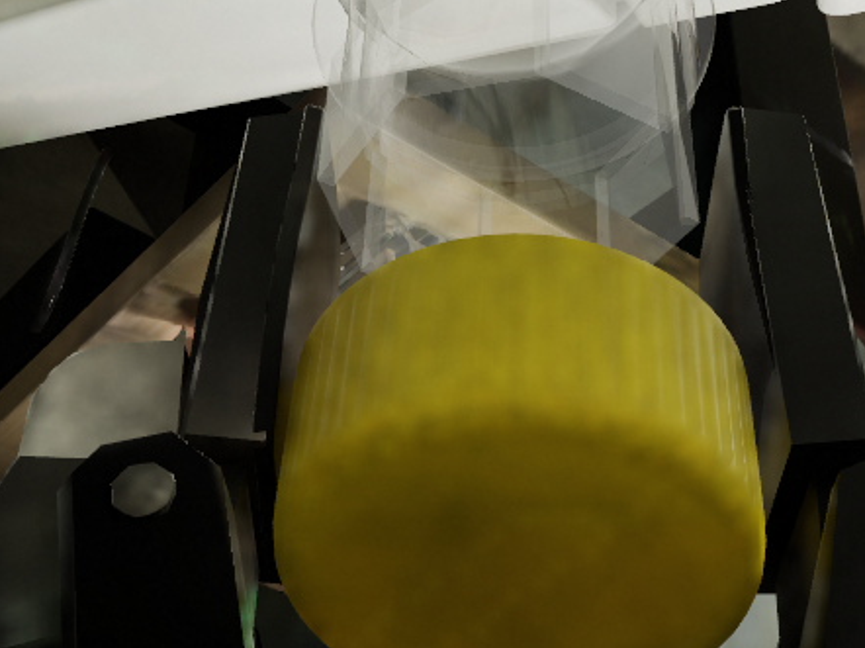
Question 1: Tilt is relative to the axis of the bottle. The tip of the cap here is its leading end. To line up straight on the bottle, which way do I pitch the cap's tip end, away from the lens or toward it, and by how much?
Toward the lens, 11°

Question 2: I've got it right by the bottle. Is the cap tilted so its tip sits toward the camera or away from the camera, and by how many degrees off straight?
Tip away from the camera, 11°

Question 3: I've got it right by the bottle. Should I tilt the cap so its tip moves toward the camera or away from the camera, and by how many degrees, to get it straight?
Tip toward the camera, 11°

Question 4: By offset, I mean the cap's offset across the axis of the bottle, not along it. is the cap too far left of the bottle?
no

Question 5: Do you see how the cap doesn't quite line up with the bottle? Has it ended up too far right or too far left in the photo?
It's ended up too far right.

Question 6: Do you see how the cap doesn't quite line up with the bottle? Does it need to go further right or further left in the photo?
It needs to go further left.

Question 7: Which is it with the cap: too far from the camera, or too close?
Too far from the camera, 11.1 mm.

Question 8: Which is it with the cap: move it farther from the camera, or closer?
Move it closer to the camera, 11.1 mm.
